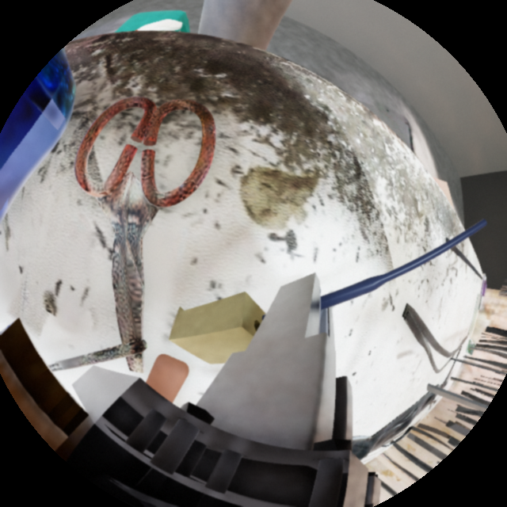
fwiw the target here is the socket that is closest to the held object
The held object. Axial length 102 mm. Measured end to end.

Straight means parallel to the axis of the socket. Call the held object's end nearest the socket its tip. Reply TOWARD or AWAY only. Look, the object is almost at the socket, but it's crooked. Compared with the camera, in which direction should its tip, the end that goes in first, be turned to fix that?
TOWARD

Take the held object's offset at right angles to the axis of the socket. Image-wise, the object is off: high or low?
High

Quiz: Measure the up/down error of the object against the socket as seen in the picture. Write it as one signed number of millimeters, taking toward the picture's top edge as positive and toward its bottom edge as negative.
+2 mm

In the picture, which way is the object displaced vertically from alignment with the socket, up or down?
Up

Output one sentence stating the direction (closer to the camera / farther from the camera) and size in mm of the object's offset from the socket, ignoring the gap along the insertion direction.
The object is 2 mm closer to the camera.

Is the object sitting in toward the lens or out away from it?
in
